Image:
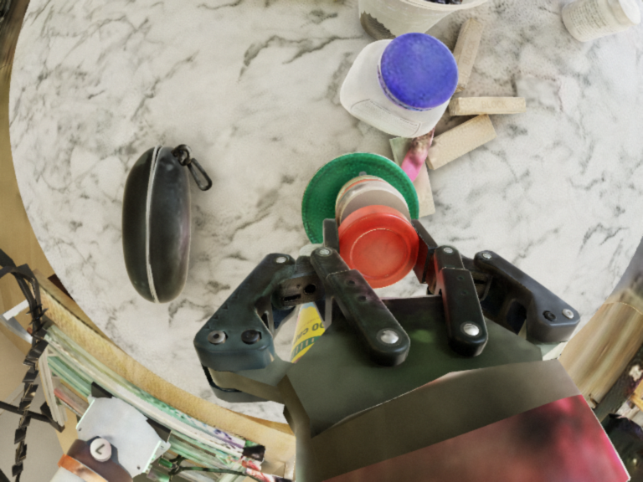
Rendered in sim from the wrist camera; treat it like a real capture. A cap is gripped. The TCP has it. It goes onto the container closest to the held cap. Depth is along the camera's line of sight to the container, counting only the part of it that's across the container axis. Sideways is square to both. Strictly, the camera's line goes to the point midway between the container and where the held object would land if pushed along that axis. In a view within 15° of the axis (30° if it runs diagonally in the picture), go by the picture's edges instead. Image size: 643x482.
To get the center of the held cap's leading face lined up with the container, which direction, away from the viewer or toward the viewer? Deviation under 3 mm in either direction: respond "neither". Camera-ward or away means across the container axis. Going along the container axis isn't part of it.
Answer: Toward
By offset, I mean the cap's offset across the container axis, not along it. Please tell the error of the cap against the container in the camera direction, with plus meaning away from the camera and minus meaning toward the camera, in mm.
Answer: +7.3 mm
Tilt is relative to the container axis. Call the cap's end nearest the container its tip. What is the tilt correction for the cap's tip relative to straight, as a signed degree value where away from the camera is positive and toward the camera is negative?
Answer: +9°
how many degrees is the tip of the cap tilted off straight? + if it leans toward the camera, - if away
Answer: +9°
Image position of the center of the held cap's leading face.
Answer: x=374, y=242
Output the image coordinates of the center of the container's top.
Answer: x=376, y=225
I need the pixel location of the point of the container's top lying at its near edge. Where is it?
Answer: x=361, y=192
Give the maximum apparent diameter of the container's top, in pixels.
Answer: 71 px
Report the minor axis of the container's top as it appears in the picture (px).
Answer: 68 px
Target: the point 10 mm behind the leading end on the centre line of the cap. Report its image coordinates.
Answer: x=377, y=251
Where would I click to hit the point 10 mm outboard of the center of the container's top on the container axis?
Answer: x=378, y=230
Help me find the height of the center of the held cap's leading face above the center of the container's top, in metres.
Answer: 0.0041 m
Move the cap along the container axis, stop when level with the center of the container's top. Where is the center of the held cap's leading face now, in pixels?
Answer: x=373, y=240
